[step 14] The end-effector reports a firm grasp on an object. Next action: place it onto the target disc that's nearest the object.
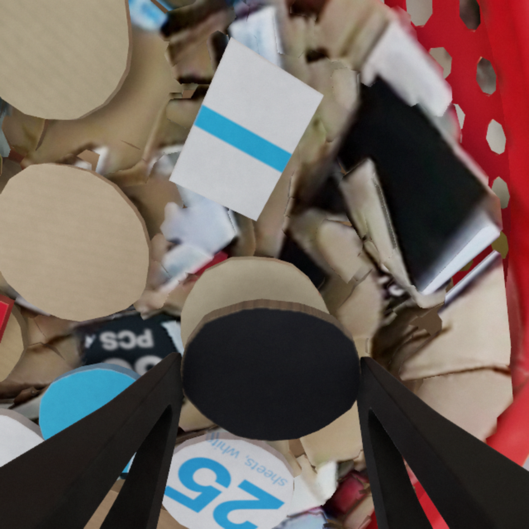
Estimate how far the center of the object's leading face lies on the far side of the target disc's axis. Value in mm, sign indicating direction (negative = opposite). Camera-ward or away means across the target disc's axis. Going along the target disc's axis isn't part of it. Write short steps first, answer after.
Leading end at (270, 371), target disc at (254, 331)
Gap along the axis ≈ 31.9 mm
Pushed straight on, it lands at (271, 320)
Its miss has a component of 11.9 px closer to the camera
Scale that way ≈ 2.27 px/mm
Offset = 11.9 / 2.27 = 5.2 mm
So: -5.2

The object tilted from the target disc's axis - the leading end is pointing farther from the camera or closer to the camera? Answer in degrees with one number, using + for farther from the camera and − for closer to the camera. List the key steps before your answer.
If it were straight, the object would be seen about 36° from end-on
It's seen about 43° from end-on
Its tail end leans 43 - 36 = 7° farther from the camera, so its leading end points closer to the camera
So: -7
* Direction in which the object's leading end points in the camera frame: [0.03, -0.46, 0.89]
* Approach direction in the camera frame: [0.02, -0.35, 0.94]
